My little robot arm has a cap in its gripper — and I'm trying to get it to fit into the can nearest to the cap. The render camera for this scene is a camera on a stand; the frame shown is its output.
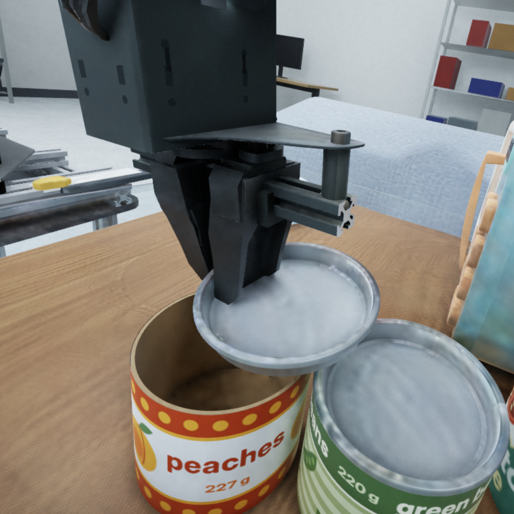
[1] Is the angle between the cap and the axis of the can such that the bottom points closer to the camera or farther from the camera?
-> farther

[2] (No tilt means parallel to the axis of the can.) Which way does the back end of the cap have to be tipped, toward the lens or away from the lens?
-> Away from the lens

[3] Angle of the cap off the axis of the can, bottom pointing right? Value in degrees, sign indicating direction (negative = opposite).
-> 6
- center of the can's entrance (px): (232, 335)
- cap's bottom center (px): (291, 307)
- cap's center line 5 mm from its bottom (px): (291, 297)
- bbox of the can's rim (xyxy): [134, 287, 312, 410]
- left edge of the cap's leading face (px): (207, 311)
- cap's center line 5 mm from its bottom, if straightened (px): (292, 296)
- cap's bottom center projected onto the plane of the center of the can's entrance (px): (287, 338)
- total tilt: 6°
